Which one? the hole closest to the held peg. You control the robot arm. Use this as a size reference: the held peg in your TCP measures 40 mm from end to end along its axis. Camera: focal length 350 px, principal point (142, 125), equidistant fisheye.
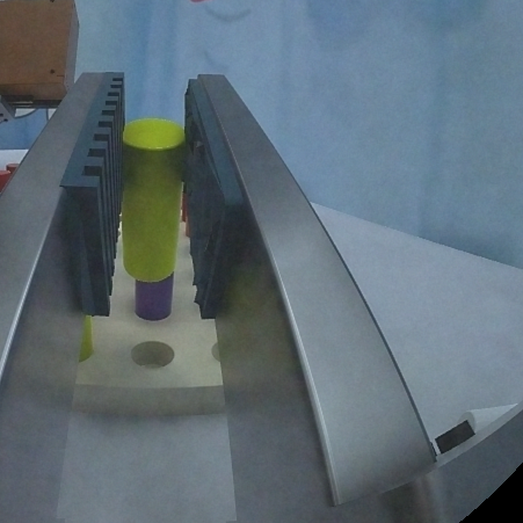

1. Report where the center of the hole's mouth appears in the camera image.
(152, 353)
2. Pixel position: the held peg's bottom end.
(149, 263)
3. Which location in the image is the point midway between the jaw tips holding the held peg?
(152, 125)
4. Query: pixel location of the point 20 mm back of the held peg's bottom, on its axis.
(151, 207)
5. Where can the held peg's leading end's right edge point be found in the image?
(175, 263)
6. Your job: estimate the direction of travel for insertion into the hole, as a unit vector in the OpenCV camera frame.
[-0.02, 1.00, 0.08]
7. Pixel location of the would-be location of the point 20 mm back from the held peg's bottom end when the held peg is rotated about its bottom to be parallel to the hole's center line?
(151, 194)
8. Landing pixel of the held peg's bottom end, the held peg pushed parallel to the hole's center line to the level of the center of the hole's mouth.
(146, 359)
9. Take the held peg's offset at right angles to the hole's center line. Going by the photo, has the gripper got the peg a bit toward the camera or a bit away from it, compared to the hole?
A bit toward the camera, 3.0 mm.
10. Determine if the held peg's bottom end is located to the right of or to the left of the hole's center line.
left
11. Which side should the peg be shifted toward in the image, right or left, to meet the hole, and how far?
Right, 1.8 mm
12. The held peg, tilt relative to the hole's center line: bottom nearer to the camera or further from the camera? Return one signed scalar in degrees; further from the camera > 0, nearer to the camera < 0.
+21.1
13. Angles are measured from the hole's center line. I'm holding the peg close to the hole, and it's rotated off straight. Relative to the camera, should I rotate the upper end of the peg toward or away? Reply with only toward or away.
away
